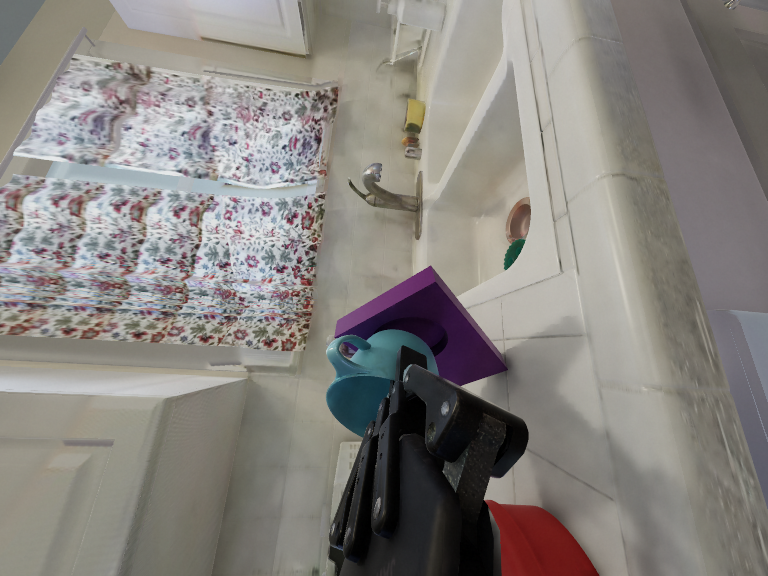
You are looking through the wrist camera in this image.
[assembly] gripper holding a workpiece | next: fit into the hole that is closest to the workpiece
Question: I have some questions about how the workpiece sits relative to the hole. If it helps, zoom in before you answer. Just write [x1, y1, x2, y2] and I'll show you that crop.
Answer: [260, 230, 460, 430]
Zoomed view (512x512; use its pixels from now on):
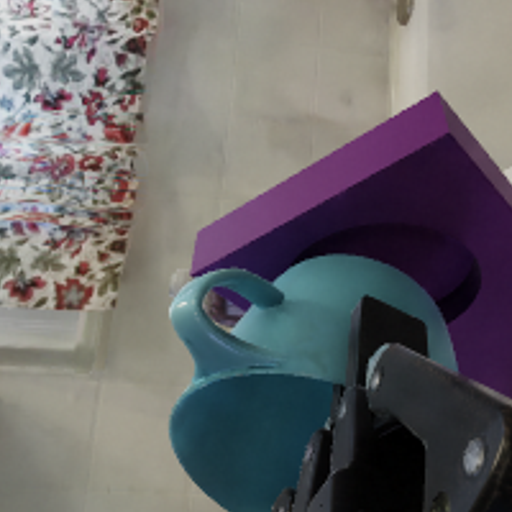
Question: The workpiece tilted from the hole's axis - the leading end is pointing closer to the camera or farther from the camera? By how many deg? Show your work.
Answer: If it were straight, the workpiece would be seen about 57° from end-on
It's seen about 49° from end-on
Its rear end leans 57 - 49 = 8° closer to the camera, so its leading end points farther from the camera
Answer: Farther, 8°
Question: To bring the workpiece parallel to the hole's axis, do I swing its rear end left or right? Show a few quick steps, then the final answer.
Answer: Leading end at (357, 314)
30 mm back along its center line: (341, 379)
If it were straight, that would be at (363, 387)
The difference has a component of 20.5 px left
At about 2.84 px/mm, that's 20.5 / 2.84 = 7.2 mm
Its rear end leans asin(7.2 / 30) = 14° that way, so its leading end points right
Answer: Right
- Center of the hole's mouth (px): (381, 289)
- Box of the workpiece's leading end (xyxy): [277, 252, 441, 369]
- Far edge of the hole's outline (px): (385, 342)
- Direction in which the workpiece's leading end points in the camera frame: [0.24, -0.54, 0.81]
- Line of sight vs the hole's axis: 54°
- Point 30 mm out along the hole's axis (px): (389, 356)
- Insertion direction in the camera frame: [-0.02, -0.66, 0.76]
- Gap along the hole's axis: 11.5 mm
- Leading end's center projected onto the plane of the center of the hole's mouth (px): (355, 289)
